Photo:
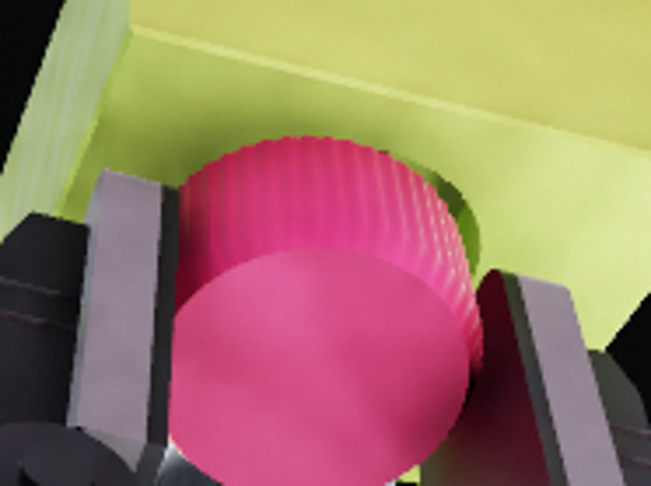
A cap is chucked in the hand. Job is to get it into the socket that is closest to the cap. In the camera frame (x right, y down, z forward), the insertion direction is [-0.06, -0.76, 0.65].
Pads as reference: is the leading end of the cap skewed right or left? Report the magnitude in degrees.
0°
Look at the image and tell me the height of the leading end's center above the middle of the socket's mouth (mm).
6.5 mm
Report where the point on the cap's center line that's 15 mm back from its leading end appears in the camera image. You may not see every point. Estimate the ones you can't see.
(311, 374)
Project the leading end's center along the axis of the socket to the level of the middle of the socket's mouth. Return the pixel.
(299, 226)
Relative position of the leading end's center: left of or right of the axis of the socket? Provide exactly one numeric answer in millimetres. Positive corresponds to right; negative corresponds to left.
-1.6
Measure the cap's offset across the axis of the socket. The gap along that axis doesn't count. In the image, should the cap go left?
No
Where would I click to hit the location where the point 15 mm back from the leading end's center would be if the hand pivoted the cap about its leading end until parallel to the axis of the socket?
(308, 409)
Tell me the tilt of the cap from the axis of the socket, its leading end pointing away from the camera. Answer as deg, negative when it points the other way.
17
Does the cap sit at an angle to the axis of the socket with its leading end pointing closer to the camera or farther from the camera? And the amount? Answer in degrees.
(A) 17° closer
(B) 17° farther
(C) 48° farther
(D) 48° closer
B
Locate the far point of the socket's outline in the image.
(322, 356)
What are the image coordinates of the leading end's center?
(302, 278)
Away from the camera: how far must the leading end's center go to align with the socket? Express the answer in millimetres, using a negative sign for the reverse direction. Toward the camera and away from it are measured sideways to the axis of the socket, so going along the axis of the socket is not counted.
4.7
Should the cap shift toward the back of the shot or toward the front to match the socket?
Toward the back
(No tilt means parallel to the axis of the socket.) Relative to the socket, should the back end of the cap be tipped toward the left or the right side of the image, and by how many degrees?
Toward the left side, 2 degrees
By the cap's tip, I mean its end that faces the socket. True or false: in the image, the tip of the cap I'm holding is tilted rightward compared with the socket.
False
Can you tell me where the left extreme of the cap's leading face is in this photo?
(137, 289)
